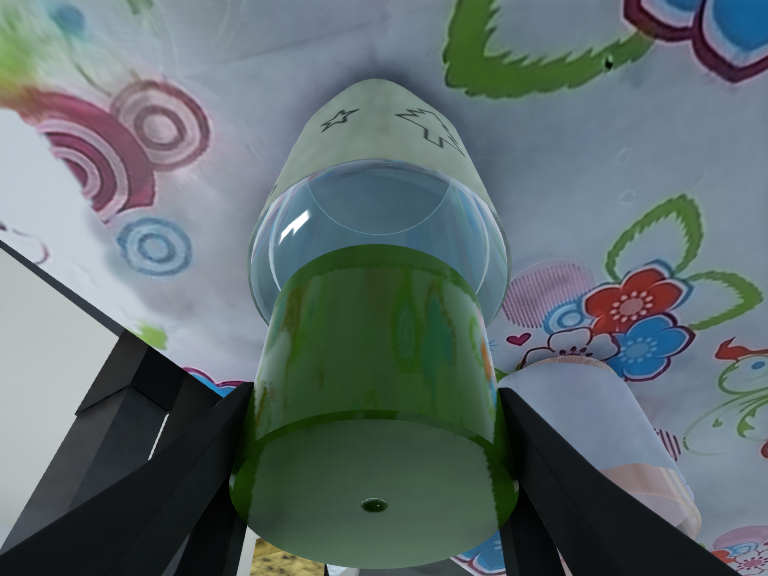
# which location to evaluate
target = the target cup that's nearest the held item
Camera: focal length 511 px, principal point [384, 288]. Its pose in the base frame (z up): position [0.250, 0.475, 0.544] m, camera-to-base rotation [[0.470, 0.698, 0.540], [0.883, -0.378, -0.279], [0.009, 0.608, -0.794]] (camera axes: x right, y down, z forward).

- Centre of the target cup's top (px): [379, 290]
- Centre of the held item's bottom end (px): [377, 331]
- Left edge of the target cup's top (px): [253, 291]
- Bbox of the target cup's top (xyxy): [252, 175, 504, 376]
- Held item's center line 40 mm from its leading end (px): [374, 478]
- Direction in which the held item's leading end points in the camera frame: [0.00, -0.62, 0.79]
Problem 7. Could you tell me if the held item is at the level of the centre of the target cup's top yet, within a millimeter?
No
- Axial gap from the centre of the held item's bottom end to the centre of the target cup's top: 8 mm
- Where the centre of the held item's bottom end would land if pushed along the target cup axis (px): [377, 312]
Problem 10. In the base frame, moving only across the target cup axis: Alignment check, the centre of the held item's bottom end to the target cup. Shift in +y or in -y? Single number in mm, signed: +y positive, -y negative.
+4
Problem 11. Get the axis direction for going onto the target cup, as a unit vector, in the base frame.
[0.00, 0.00, -1.00]
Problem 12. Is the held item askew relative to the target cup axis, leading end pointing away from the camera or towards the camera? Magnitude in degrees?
Towards, 1 degree
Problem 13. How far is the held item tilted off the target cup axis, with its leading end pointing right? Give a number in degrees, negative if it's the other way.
+1
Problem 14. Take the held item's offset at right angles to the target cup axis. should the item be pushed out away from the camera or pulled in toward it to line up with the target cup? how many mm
pulled in toward the camera, 7 mm
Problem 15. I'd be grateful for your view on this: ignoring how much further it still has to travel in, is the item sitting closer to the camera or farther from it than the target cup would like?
farther
